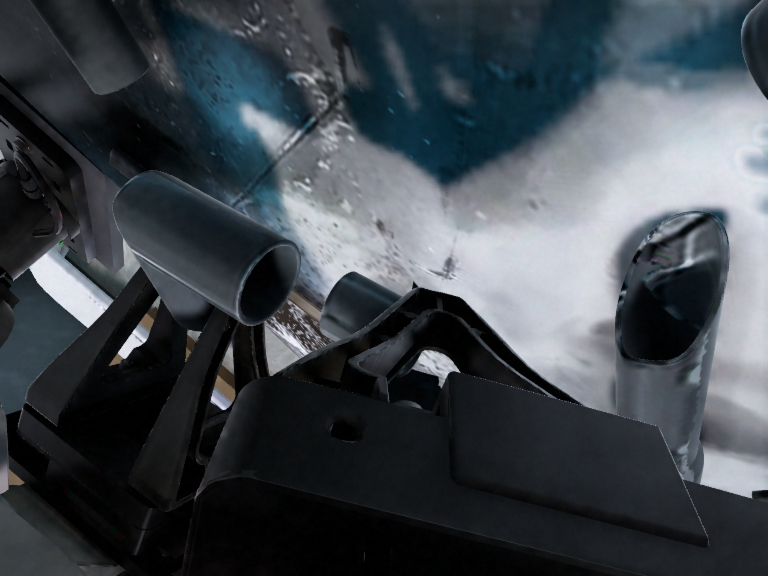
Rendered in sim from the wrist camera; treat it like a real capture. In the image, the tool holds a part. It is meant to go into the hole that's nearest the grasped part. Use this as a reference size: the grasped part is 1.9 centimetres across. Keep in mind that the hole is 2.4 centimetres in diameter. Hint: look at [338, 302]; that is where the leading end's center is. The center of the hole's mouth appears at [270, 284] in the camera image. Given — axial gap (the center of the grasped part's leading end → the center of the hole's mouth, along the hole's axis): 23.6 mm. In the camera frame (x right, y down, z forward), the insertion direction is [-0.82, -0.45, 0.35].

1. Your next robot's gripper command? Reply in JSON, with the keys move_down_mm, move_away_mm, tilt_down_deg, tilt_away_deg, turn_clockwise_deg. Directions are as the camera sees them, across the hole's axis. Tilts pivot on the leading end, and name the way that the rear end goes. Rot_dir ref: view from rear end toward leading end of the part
{"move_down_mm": 5.1, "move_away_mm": 4.9, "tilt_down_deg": 1, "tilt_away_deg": 0, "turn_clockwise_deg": 0}
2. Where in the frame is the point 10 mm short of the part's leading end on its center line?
[369, 319]
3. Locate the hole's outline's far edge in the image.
[288, 293]
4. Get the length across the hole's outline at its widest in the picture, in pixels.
84
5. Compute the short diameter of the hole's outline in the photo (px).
42
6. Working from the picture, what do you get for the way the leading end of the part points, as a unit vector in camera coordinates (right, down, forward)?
[-0.83, -0.44, 0.35]
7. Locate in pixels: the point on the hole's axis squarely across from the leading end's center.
[335, 322]
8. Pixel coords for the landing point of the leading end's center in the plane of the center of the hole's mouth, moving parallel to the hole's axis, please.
[272, 264]
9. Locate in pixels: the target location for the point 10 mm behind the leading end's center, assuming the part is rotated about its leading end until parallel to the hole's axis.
[368, 319]
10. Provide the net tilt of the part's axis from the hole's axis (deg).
1
